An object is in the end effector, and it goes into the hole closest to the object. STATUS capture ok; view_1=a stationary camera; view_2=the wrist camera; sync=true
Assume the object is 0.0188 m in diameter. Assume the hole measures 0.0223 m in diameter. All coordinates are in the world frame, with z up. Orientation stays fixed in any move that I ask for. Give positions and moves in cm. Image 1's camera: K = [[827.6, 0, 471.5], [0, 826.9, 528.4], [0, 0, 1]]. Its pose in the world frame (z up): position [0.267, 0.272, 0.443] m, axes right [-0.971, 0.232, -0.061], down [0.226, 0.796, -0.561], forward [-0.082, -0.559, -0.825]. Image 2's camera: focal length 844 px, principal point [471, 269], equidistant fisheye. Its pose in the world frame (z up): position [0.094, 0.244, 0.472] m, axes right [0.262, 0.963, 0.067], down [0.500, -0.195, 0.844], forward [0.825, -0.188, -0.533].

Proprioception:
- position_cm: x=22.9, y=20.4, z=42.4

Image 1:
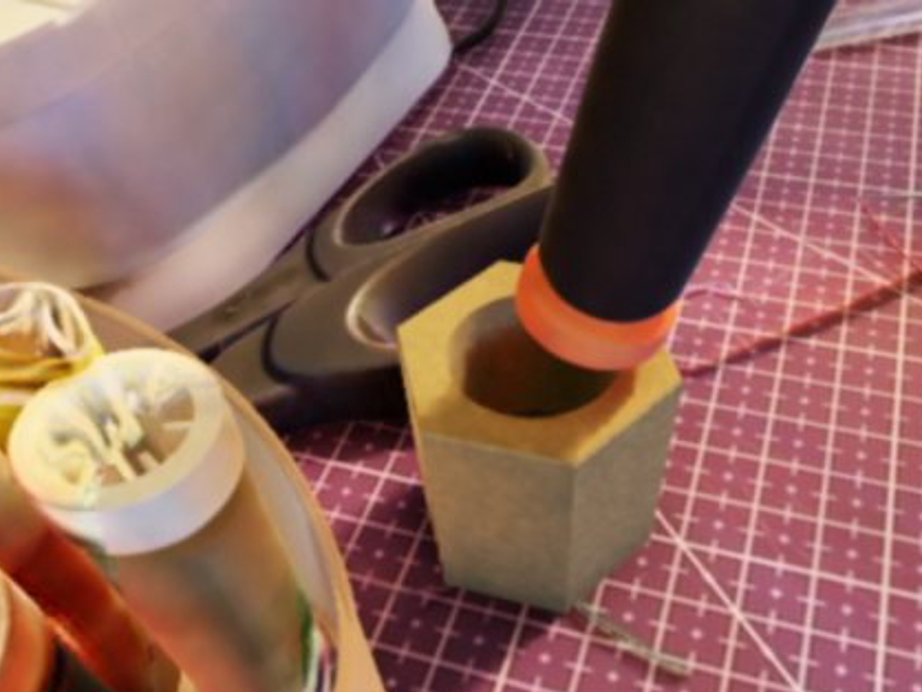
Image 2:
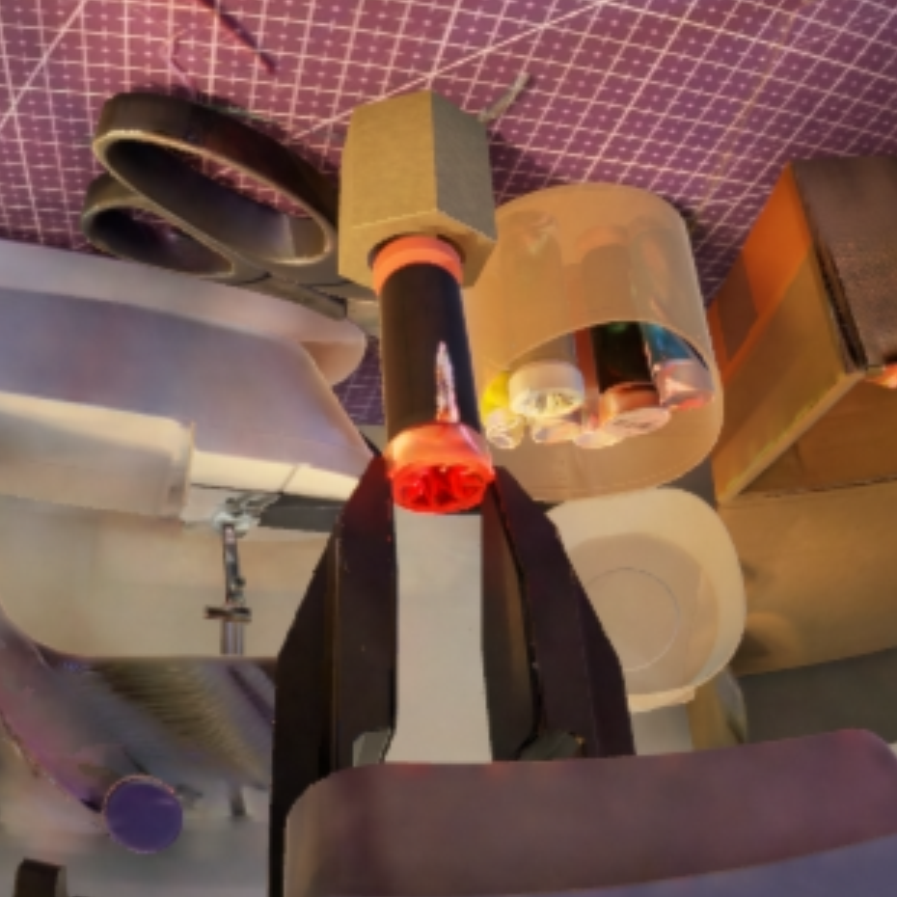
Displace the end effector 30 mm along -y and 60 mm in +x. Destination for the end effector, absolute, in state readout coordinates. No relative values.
x=28.9, y=17.4, z=42.4

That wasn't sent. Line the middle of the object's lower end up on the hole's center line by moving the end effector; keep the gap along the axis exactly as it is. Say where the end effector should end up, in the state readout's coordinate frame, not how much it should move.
x=23.6, y=20.2, z=42.4
